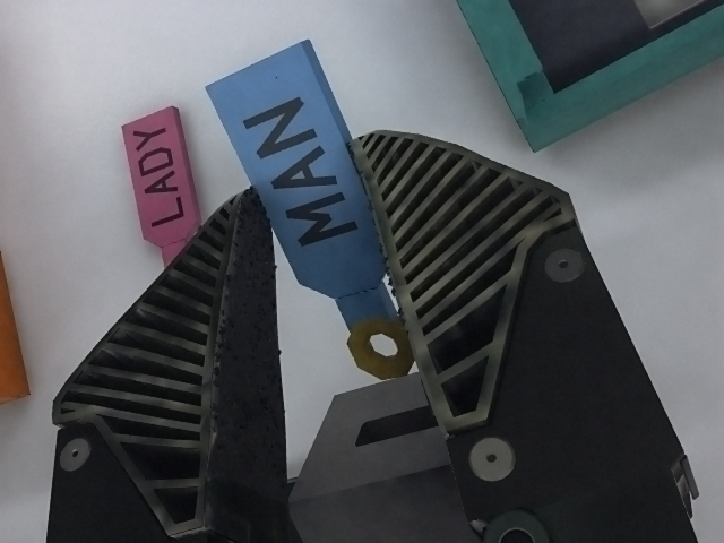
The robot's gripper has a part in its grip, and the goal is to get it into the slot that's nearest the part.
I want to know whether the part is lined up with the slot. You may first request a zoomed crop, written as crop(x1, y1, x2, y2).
crop(190, 130, 550, 490)
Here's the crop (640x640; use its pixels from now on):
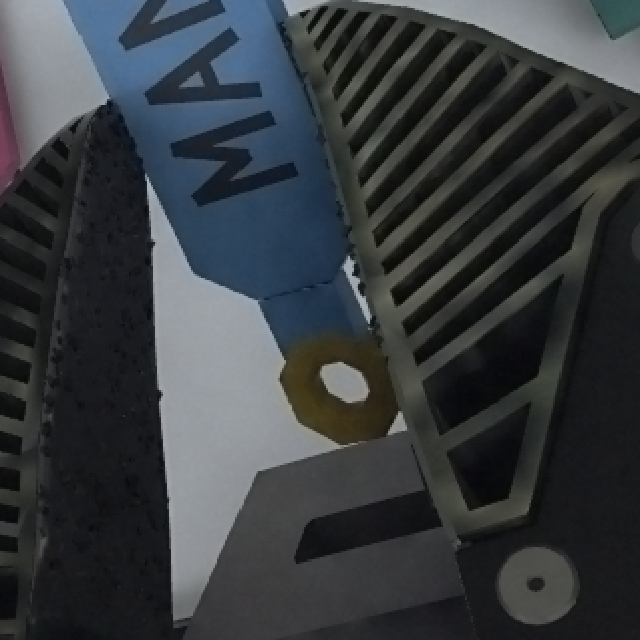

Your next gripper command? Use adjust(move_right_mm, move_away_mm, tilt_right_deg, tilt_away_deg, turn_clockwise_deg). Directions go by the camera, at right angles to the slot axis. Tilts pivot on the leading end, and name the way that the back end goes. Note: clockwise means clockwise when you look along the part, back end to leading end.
adjust(-3.5, -0.4, 1, 1, -10)

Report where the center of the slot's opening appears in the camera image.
[374, 522]

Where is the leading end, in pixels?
[367, 434]

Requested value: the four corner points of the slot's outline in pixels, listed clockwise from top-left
[307, 520], [456, 481], [448, 524], [291, 565]

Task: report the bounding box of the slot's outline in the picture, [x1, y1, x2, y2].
[291, 481, 456, 565]

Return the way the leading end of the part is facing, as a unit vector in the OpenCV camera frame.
[0.39, 0.88, 0.28]

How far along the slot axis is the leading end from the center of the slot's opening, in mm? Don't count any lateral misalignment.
10.4 mm

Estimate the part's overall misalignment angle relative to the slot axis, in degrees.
1°
